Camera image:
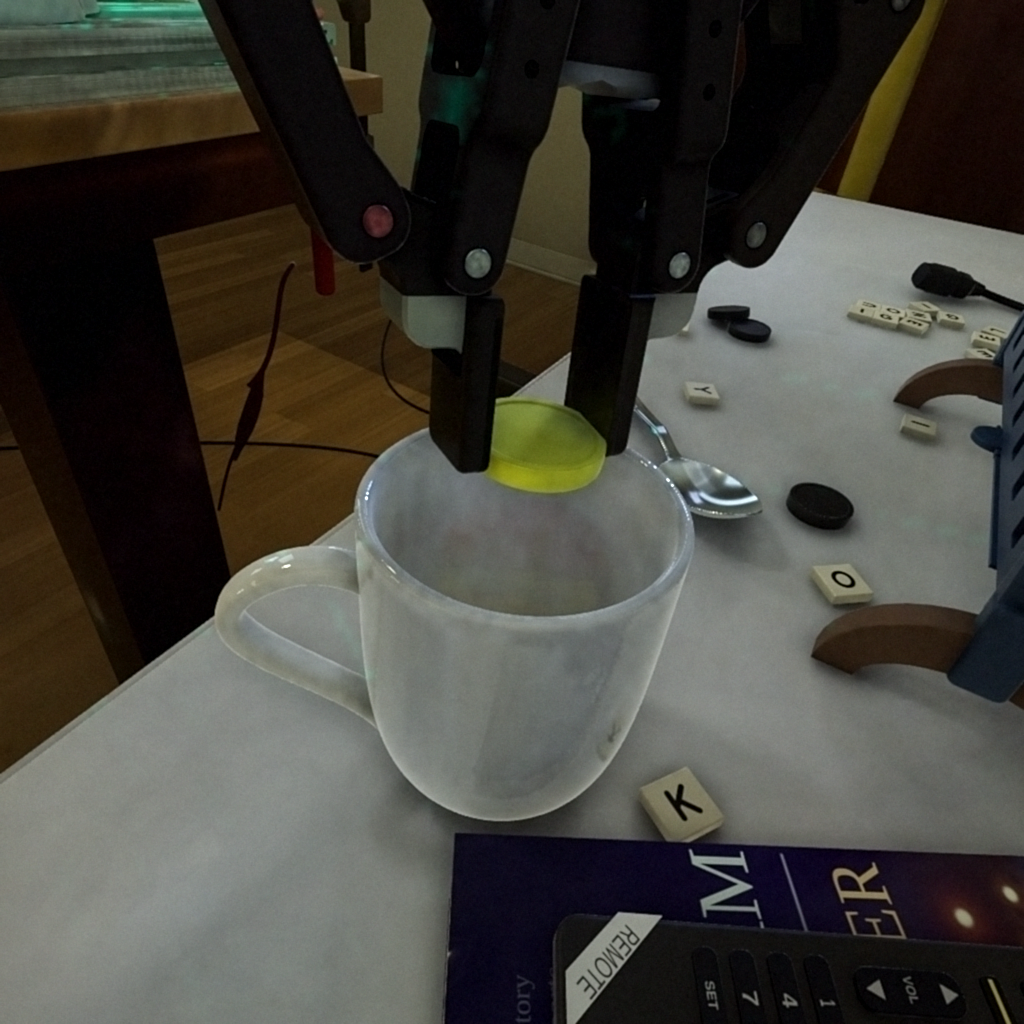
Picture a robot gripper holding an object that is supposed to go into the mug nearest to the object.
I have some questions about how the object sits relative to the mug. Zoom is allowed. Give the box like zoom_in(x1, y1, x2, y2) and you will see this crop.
zoom_in(270, 280, 790, 800)
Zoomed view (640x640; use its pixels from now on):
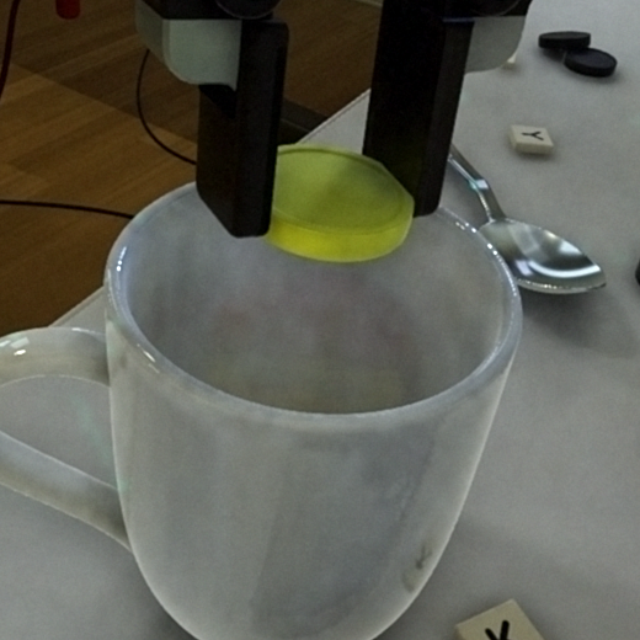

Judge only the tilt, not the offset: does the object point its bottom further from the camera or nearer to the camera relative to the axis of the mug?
Nearer

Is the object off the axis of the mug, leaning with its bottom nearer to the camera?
Yes

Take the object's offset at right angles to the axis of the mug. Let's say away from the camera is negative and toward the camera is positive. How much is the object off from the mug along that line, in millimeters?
-1 mm

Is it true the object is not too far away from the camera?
No

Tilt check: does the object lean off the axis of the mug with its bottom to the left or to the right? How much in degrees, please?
Left, 3.1°

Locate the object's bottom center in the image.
(322, 212)

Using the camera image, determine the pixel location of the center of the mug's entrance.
(316, 271)

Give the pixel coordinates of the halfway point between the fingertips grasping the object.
(315, 207)

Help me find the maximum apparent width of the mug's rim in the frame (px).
386 px

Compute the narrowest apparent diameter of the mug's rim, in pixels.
236 px

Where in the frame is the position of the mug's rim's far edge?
(329, 174)

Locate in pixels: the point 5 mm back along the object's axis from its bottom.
(327, 189)

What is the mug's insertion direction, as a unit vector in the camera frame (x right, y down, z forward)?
[-0.10, 0.78, 0.62]

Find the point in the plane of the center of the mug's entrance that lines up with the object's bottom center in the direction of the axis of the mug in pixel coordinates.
(315, 269)

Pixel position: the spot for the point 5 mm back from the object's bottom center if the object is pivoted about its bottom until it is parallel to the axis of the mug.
(325, 189)
